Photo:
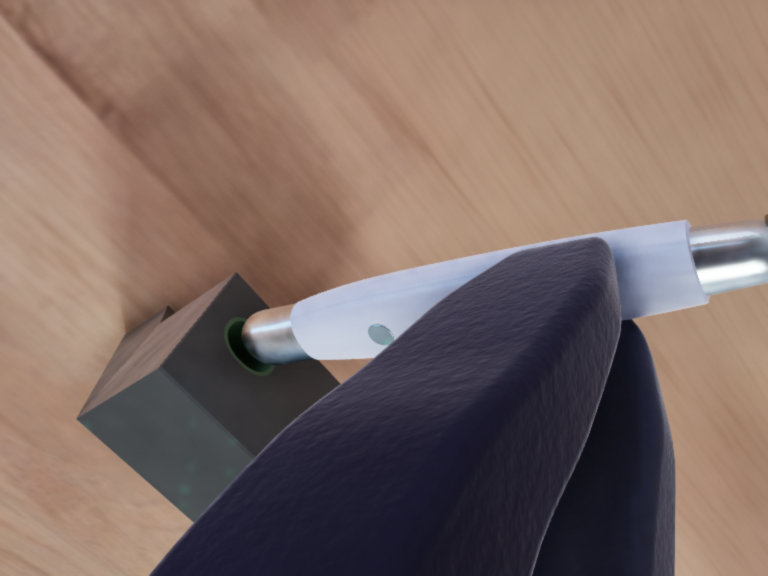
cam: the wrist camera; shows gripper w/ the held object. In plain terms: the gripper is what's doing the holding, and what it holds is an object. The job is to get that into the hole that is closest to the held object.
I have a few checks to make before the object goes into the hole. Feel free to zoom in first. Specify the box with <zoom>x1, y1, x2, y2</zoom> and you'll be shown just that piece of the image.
<zoom>110, 200, 430, 520</zoom>
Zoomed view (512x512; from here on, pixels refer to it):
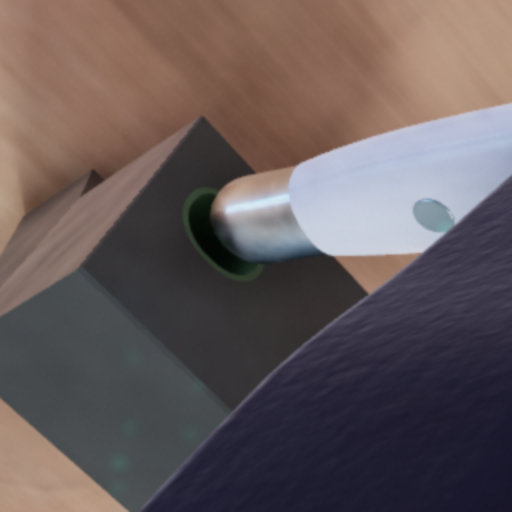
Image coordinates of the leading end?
(222, 226)
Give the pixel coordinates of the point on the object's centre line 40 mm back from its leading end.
(466, 178)
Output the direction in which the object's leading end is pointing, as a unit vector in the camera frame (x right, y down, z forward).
[-0.82, 0.18, 0.54]
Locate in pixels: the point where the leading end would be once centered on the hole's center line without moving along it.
(259, 215)
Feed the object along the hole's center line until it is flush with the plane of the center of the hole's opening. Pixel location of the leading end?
(187, 246)
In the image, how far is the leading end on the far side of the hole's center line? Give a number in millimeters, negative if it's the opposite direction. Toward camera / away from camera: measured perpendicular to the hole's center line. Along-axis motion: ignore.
-7.6
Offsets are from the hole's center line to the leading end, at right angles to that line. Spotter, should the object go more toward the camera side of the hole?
No
